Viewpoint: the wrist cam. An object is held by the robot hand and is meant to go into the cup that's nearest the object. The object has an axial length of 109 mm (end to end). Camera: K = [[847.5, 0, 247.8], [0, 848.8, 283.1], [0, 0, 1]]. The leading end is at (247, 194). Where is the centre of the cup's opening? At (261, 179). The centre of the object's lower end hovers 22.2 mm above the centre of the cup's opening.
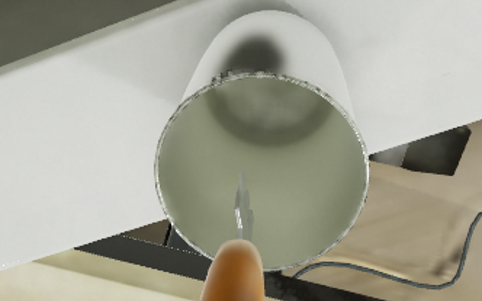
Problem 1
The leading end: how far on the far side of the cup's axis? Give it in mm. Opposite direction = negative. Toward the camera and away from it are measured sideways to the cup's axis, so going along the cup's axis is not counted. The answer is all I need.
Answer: -5.0
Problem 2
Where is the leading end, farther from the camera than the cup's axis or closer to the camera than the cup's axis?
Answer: Closer
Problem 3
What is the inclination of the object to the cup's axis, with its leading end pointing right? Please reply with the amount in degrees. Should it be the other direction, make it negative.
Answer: 1.0
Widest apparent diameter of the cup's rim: 206 px
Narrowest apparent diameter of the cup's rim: 189 px
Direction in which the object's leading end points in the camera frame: [0.07, -0.51, 0.85]
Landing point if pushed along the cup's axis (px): (251, 163)
